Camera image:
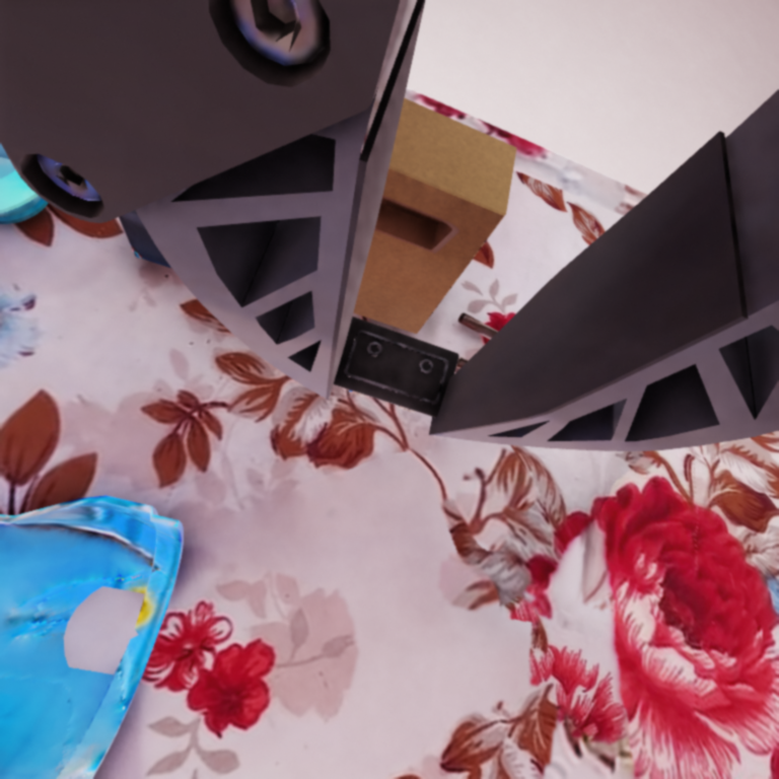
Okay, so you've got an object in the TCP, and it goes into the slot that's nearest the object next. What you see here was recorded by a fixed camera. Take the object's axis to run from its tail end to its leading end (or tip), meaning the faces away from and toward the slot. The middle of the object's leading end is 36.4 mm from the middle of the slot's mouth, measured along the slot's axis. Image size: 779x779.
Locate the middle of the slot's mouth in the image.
[400, 222]
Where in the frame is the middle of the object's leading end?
[401, 338]
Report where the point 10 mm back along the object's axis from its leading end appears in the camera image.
[389, 380]
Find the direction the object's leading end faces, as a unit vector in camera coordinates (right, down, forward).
[0.28, -0.95, 0.15]
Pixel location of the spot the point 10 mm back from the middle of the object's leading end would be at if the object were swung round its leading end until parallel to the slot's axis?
[392, 377]
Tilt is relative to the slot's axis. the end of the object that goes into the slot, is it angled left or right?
right
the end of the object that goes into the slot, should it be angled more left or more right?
left
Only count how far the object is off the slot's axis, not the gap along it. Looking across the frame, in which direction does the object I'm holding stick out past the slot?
To the right.
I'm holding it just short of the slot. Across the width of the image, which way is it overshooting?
To the right.
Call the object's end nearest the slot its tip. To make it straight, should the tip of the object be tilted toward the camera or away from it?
The tip should be tilted 15° away from the camera.
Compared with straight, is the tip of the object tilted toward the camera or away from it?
The tip is tilted 15° toward the camera.
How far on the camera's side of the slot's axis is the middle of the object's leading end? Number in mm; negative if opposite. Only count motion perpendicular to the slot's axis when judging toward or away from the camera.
3.4
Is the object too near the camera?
Yes
